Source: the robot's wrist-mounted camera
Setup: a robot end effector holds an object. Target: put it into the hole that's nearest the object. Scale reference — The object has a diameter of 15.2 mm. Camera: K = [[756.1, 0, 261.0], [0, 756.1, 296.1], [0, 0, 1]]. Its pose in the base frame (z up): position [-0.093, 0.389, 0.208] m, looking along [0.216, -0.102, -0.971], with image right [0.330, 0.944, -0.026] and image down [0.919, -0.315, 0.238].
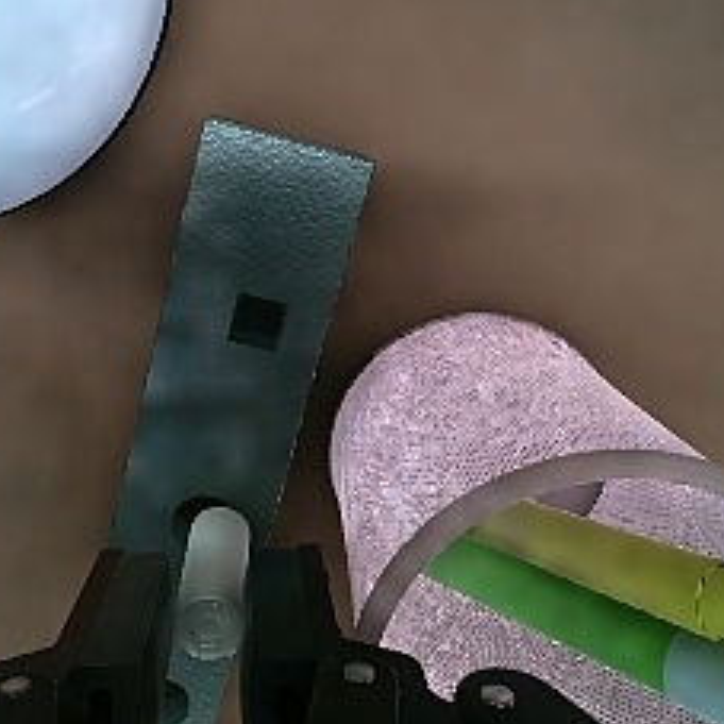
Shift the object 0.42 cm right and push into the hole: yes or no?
No. That move goes the wrong way. Shift the object 0.42 cm left. Then slide it straight in.

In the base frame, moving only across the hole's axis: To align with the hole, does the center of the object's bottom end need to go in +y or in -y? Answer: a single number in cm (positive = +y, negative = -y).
-0.39

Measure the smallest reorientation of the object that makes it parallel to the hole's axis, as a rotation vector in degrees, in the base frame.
[1, 0, 0]

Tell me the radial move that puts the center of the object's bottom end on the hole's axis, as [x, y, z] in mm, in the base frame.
[-1.6, -3.9, 0.0]

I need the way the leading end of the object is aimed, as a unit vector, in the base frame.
[0.01, -0.02, -1.00]

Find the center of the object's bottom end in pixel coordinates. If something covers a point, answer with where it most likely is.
[220, 533]

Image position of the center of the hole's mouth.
[204, 526]

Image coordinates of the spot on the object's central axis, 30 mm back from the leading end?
[211, 605]

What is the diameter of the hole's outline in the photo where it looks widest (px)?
68 px

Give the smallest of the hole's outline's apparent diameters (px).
60 px

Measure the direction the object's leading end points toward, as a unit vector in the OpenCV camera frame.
[0.01, -0.22, 0.97]

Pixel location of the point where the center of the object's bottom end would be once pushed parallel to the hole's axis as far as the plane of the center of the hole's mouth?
[220, 527]

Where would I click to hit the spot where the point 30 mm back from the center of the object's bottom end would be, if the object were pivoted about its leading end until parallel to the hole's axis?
[209, 606]
